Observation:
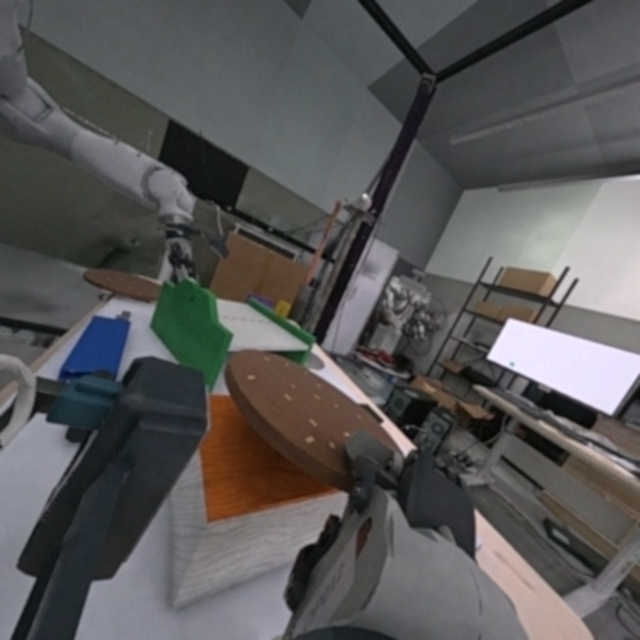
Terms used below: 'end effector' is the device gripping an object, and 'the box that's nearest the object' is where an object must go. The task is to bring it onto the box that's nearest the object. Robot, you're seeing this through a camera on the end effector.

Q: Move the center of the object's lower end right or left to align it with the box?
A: right
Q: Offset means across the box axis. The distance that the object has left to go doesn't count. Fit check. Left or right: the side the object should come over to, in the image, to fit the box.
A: Right
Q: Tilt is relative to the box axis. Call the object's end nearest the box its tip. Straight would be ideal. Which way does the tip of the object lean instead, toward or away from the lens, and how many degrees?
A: Toward the lens, 9°
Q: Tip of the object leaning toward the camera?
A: Yes
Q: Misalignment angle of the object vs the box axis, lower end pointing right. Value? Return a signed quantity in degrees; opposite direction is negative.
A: -7
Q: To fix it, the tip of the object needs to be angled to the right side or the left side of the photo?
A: It needs to be angled to the right side.
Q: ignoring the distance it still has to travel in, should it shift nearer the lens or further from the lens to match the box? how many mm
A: further from the lens, 25 mm
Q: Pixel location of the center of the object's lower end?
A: (315, 411)
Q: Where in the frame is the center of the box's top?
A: (312, 434)
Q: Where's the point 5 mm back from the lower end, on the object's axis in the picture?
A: (318, 406)
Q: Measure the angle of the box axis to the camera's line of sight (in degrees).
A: 57
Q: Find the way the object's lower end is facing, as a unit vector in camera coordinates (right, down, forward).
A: [-0.53, 0.85, 0.02]
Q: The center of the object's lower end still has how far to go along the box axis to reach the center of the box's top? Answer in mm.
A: 37 mm
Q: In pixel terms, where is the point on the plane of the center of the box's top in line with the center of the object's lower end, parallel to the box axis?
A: (299, 446)
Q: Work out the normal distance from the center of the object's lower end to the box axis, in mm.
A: 26
